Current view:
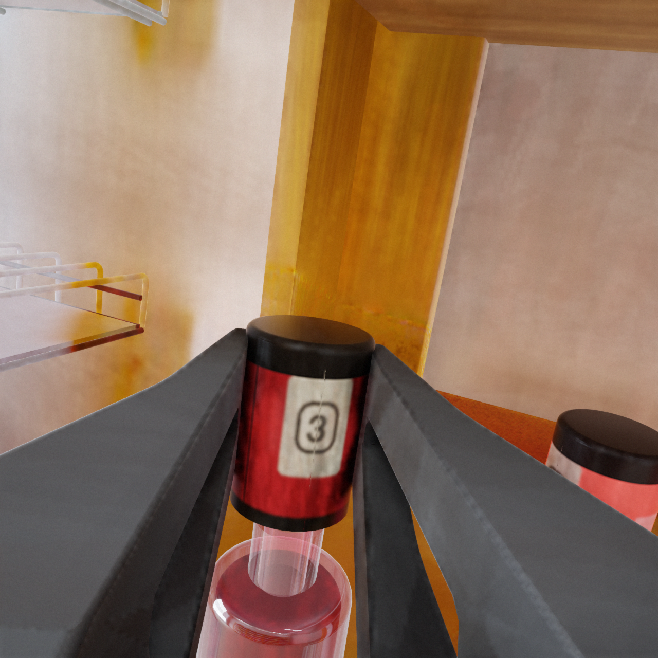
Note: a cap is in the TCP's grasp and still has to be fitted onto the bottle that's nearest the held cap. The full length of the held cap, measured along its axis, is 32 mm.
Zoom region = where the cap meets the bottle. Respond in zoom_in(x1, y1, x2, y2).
zoom_in(110, 280, 460, 630)
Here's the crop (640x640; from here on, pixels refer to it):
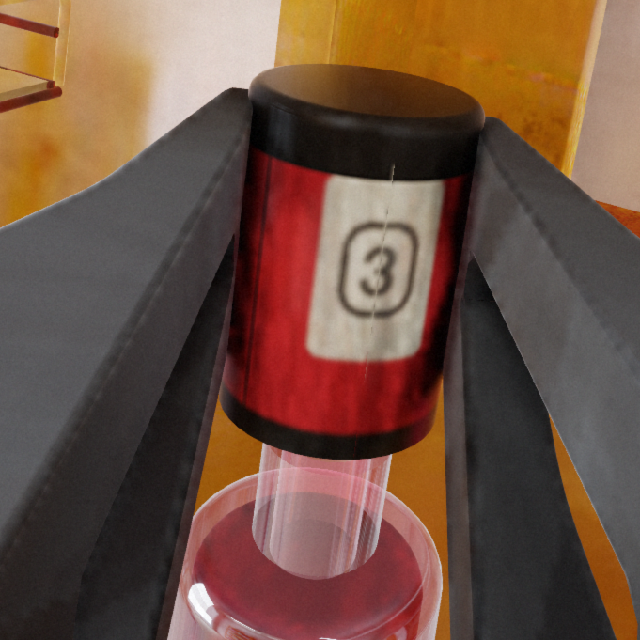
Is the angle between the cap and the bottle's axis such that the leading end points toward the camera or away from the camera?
Toward
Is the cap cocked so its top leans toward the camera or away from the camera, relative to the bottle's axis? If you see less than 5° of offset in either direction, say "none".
none
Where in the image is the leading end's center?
(328, 398)
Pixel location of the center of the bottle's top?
(329, 434)
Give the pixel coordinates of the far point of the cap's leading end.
(336, 349)
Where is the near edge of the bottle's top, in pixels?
(323, 475)
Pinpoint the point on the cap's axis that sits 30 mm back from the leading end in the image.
(366, 106)
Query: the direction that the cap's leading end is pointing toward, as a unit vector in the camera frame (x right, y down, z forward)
[-0.13, 0.97, 0.21]
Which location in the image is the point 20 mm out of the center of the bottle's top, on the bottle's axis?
(356, 252)
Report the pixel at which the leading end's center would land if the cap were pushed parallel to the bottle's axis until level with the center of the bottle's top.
(323, 432)
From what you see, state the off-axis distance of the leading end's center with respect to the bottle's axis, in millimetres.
0.6 mm
